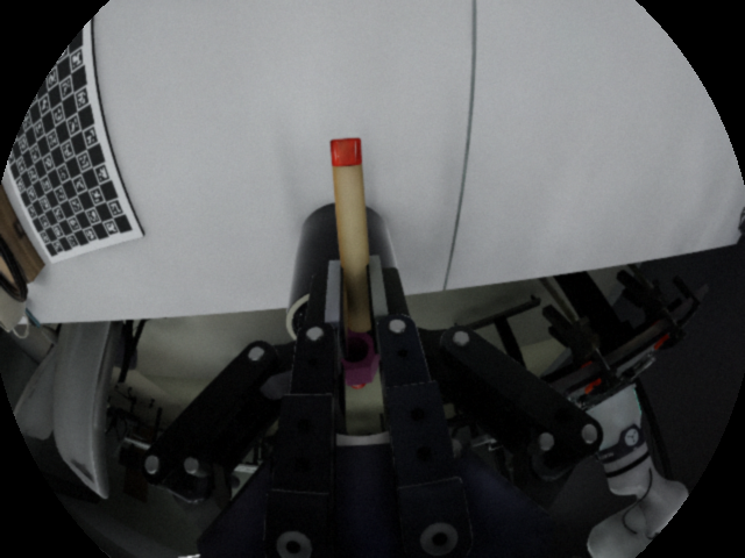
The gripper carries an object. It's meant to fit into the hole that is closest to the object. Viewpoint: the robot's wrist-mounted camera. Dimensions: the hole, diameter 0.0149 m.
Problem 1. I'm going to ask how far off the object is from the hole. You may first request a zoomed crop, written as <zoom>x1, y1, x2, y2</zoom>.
<zoom>290, 180, 480, 370</zoom>
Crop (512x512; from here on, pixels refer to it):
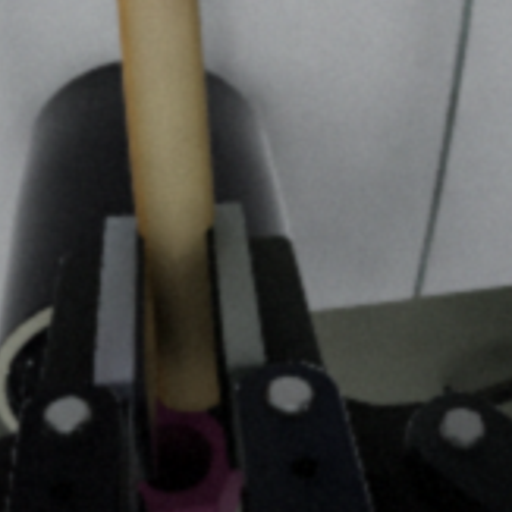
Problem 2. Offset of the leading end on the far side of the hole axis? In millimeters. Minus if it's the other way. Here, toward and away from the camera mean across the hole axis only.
7.3
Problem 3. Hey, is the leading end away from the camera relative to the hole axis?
yes
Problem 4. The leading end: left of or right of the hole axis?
right
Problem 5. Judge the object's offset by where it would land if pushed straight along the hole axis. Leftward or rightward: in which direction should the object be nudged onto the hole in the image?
Leftward
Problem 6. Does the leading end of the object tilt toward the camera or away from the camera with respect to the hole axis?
toward
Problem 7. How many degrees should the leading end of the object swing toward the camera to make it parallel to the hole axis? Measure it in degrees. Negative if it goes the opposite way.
-12.6
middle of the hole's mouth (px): x=172, y=456
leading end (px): x=191, y=386
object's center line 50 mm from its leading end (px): x=167, y=123
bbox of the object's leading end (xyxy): [155, 363, 228, 411]
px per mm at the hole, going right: 5.3
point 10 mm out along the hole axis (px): x=167, y=428
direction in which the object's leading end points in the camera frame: [0.05, 0.84, 0.54]
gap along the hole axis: 11.5 mm
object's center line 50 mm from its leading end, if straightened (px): x=167, y=162
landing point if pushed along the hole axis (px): x=195, y=420
